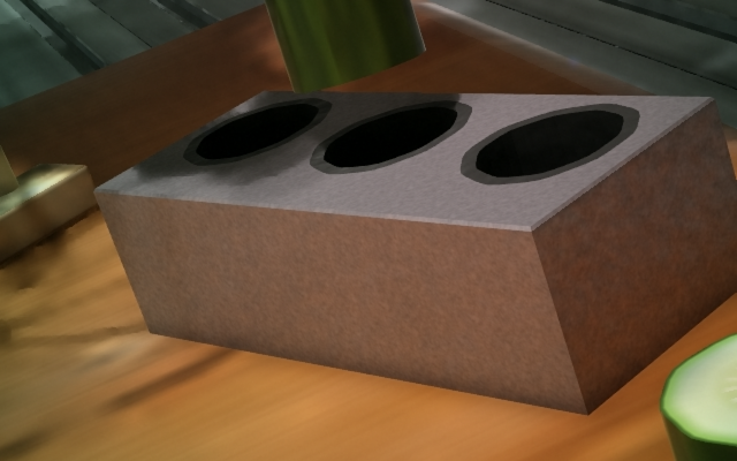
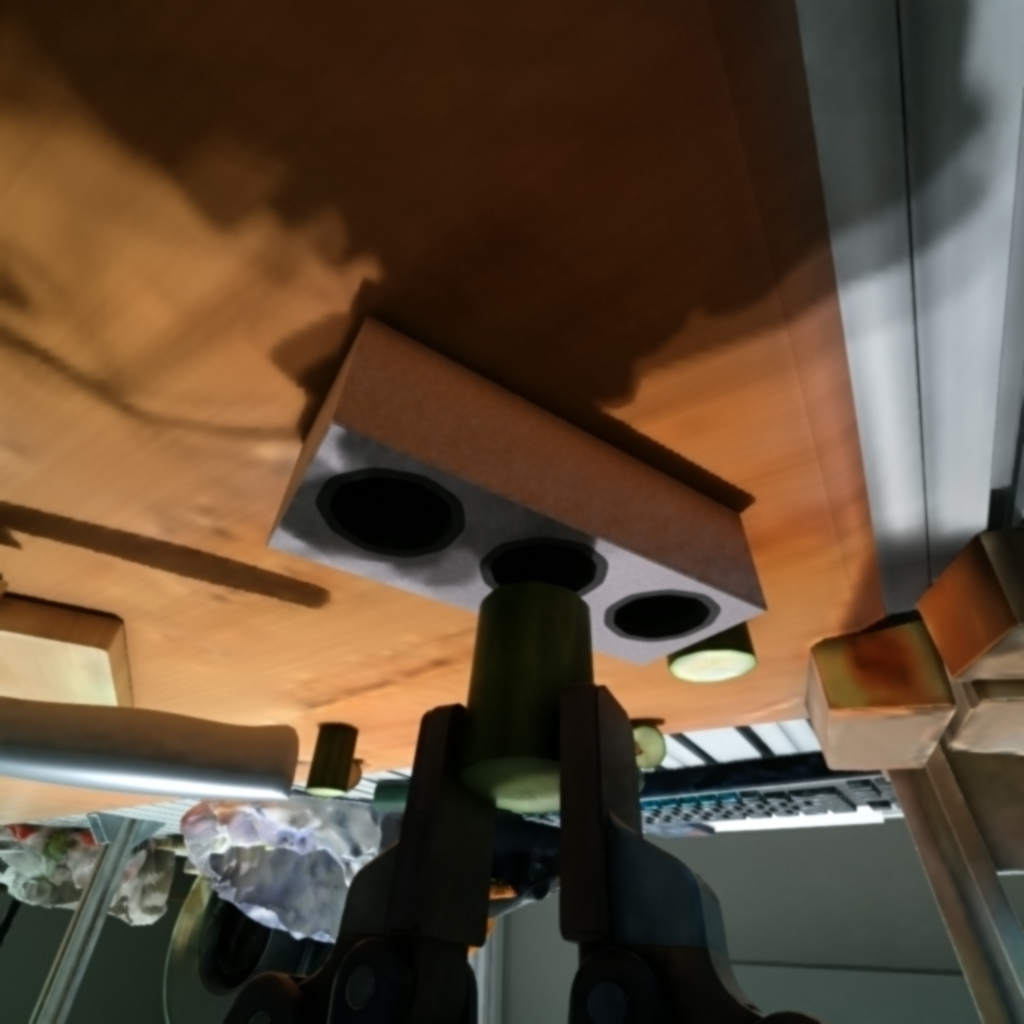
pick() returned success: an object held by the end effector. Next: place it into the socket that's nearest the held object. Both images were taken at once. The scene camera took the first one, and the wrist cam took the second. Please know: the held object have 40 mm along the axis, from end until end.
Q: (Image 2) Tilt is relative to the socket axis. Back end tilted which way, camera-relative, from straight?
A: Toward the camera.
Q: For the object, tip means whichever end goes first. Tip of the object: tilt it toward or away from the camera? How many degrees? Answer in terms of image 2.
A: Toward, 10°
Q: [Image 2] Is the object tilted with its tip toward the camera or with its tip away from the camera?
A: It's tilted 10° with its tip away from the camera.
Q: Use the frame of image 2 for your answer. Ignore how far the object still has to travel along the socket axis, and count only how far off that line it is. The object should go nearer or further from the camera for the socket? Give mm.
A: Further, 2.2 mm.
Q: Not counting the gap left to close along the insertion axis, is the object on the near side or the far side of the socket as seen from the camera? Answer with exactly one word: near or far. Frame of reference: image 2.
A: near
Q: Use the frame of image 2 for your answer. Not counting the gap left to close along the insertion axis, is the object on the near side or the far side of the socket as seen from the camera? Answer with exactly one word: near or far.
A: near
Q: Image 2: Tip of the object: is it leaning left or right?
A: Right.
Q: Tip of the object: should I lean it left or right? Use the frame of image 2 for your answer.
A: Left.
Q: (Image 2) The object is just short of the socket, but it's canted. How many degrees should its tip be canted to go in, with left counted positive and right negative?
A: +2°
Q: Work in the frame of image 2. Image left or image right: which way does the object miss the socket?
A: Image left
